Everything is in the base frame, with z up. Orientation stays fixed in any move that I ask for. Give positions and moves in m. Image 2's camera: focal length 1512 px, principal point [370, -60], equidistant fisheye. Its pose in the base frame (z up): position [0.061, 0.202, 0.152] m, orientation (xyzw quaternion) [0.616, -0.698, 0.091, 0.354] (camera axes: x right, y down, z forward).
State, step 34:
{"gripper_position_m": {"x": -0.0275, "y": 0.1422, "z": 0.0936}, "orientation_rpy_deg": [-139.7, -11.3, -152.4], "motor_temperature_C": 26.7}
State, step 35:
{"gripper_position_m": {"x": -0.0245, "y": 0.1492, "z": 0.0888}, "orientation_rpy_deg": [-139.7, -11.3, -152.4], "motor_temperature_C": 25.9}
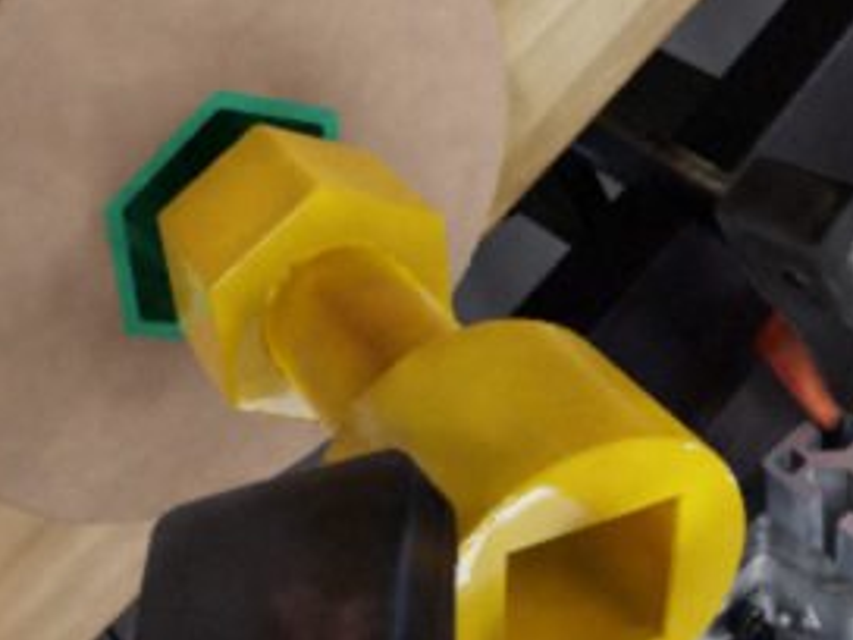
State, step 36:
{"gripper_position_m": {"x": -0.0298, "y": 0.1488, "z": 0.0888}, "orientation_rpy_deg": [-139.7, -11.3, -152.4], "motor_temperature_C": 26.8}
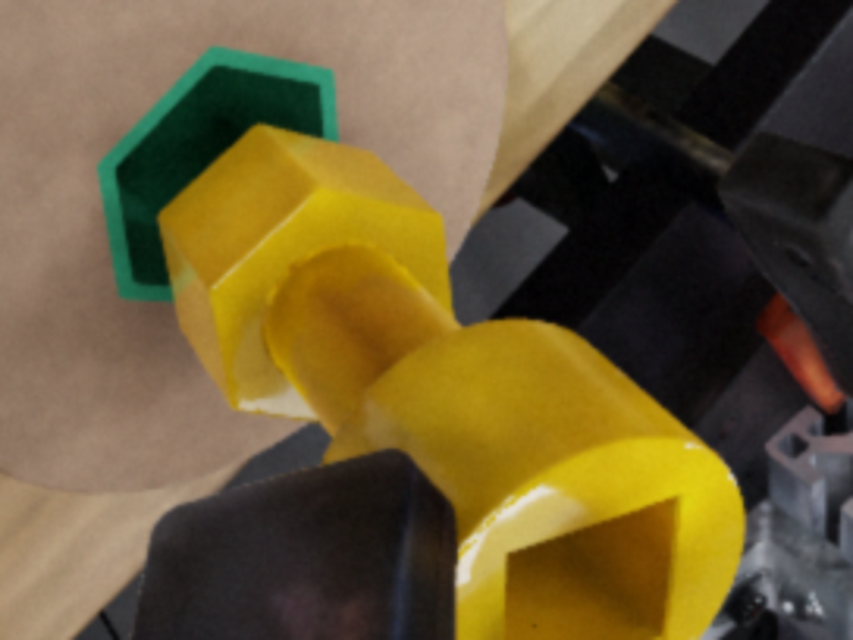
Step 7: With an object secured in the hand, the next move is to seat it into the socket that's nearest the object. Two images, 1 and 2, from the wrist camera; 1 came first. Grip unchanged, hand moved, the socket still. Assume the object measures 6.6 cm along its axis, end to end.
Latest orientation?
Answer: [-139.7, -11.3, -152.4]

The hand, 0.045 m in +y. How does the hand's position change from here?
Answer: {"x": 0.0000, "y": 0.0450, "z": 0.0000}

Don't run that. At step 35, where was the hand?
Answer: {"x": -0.0245, "y": 0.1492, "z": 0.0888}
